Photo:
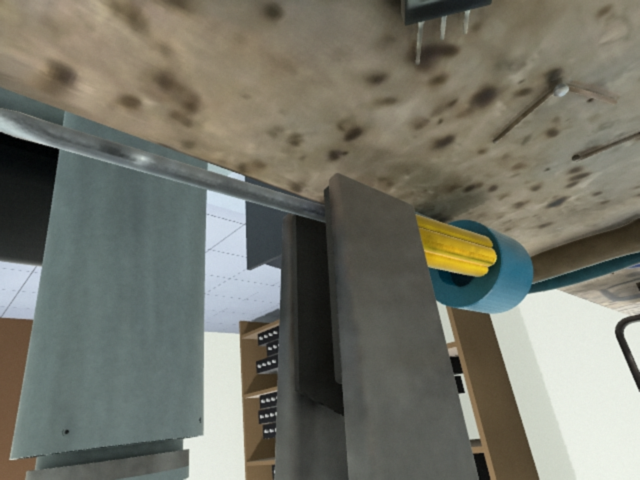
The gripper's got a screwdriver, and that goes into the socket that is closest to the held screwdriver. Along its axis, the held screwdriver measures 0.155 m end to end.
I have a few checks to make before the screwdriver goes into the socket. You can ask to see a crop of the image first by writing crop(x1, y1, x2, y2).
crop(430, 140, 610, 320)
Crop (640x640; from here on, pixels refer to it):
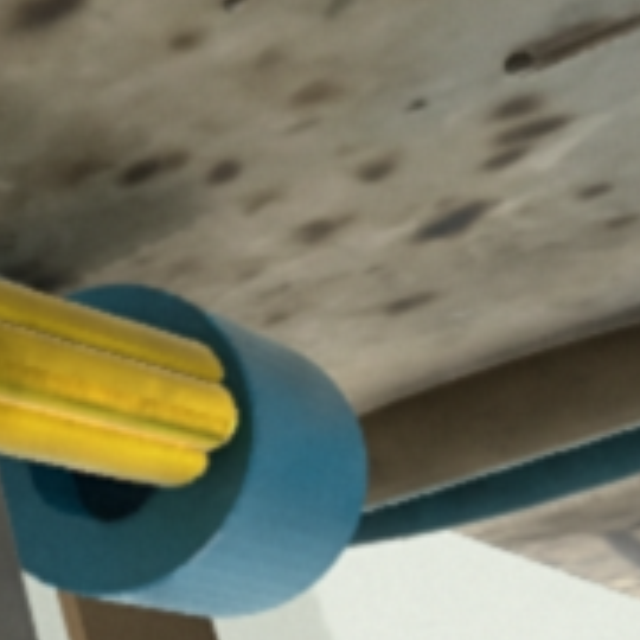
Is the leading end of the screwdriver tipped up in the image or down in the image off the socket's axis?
up
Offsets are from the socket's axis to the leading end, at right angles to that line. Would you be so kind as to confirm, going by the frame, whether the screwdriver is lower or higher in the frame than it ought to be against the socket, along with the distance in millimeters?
Higher, 5 mm
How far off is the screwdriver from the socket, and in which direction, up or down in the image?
5 mm up
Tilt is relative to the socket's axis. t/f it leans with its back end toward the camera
false
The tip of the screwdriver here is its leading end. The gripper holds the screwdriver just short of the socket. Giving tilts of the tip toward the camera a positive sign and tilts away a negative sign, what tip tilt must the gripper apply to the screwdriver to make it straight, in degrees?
-6°
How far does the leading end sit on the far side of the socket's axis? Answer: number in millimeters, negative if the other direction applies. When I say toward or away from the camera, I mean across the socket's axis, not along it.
-9
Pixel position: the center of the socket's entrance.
(97, 436)
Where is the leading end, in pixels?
(175, 415)
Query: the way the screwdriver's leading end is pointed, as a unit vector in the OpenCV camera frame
[0.81, 0.18, 0.56]
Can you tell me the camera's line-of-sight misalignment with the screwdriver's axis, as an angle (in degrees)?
35 deg
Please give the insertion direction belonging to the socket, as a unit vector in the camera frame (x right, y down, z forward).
[0.74, 0.20, 0.65]
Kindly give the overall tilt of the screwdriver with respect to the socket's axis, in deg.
7 deg
